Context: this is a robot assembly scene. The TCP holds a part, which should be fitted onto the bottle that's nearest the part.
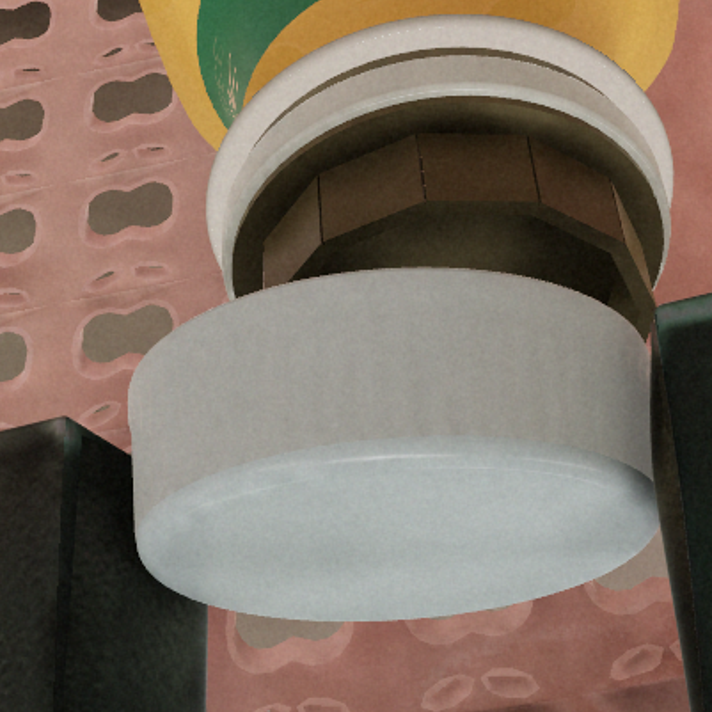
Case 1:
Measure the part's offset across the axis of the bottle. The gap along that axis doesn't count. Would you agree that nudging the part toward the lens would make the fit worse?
Yes
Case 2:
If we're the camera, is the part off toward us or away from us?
toward us
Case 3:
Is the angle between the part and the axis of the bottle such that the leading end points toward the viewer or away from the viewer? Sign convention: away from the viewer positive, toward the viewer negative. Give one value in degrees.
-14
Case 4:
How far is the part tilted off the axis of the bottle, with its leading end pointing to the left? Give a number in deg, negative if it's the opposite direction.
-1
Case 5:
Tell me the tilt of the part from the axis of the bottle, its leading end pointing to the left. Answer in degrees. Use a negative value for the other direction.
-1
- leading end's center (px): (390, 394)
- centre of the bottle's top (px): (458, 344)
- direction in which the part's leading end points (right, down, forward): [-0.07, -0.93, 0.37]
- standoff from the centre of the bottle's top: 10.1 mm
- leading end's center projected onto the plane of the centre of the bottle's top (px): (381, 296)
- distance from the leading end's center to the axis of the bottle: 9.0 mm
